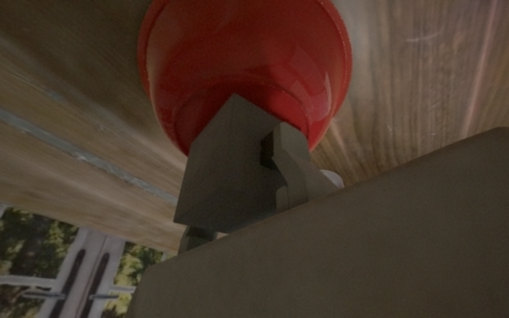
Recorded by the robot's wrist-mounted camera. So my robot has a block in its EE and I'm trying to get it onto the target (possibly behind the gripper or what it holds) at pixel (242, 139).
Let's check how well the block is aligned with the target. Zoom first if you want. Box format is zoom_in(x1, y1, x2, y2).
zoom_in(150, 60, 390, 300)
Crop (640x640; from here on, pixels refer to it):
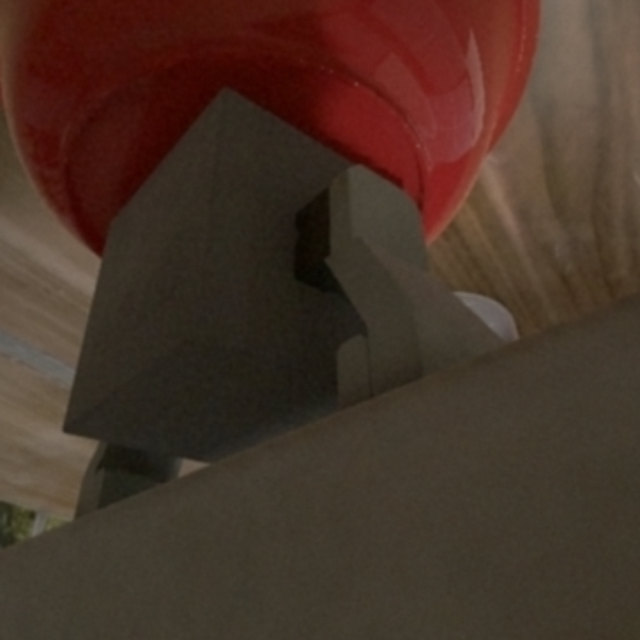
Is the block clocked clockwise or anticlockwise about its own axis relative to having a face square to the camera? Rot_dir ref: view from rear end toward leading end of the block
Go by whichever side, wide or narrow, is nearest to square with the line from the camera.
clockwise
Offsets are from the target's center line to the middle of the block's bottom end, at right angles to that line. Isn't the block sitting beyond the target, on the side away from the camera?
No
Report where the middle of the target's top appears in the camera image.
(246, 212)
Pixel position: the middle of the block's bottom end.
(257, 211)
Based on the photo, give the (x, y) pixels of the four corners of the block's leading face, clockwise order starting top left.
(225, 83), (415, 199), (278, 292), (109, 222)
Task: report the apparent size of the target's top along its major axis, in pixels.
281 px
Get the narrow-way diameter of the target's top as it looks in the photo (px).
195 px
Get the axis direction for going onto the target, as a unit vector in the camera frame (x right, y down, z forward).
[0.02, -0.79, 0.62]
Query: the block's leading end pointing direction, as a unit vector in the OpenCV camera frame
[0.01, -0.82, 0.57]
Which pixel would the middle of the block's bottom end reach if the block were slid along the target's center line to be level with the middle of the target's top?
(258, 204)
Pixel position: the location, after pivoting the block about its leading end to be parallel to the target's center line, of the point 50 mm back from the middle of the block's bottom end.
(246, 404)
